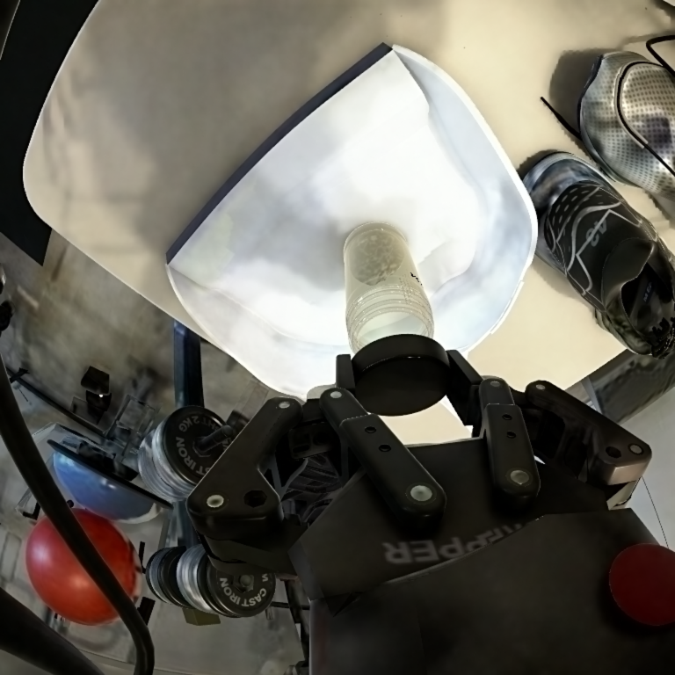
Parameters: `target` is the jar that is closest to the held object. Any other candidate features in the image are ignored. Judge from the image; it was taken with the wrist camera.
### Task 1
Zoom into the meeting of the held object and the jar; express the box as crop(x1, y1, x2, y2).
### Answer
crop(330, 280, 490, 440)
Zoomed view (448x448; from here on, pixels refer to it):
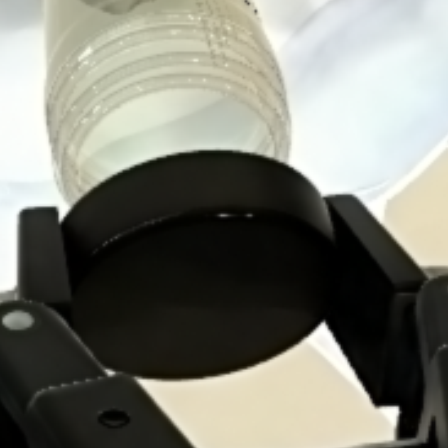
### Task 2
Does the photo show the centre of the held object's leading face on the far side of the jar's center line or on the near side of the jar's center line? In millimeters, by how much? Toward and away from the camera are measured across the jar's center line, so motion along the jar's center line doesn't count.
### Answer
far side, 6.1 mm
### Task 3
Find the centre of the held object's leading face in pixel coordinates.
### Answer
[191, 247]
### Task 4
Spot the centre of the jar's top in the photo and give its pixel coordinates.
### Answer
[177, 172]
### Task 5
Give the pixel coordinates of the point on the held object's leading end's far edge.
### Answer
[204, 323]
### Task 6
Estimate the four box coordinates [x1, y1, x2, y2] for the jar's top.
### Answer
[61, 77, 291, 252]
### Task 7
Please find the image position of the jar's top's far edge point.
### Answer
[191, 250]
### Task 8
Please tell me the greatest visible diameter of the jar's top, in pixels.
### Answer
233 px
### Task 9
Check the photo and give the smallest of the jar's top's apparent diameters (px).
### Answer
173 px
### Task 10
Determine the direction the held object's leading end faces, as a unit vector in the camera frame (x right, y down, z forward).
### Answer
[-0.02, -0.72, 0.69]
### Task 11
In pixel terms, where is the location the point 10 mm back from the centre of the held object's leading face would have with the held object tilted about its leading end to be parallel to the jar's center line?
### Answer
[199, 290]
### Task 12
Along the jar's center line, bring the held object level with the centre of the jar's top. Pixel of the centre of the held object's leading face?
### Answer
[182, 195]
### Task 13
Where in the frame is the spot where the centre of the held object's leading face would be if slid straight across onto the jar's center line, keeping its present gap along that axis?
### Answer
[186, 224]
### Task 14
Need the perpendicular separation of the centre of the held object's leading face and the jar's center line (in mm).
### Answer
6.1 mm
